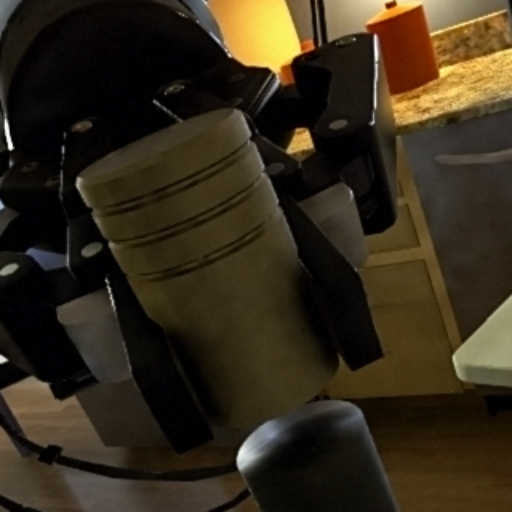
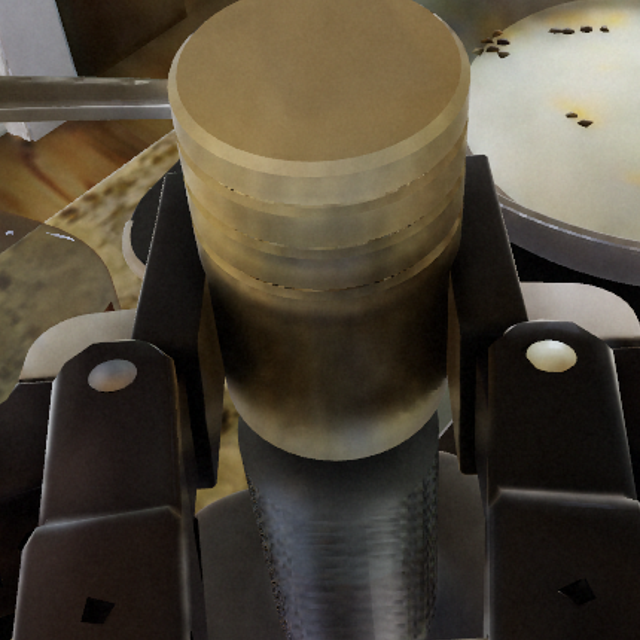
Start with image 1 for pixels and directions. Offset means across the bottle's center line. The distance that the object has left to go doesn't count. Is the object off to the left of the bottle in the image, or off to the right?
It's off to the left.
